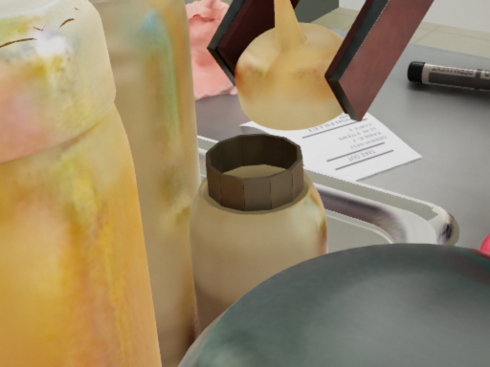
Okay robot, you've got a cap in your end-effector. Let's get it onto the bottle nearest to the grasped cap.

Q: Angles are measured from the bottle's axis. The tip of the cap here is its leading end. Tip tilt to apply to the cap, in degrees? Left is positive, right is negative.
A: +8°
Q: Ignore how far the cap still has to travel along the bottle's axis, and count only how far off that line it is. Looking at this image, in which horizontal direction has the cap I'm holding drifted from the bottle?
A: To the right.
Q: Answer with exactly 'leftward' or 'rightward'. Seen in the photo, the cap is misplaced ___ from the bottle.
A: rightward
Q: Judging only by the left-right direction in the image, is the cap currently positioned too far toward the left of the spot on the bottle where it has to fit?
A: No
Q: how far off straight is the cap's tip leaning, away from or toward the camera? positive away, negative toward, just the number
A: +13°
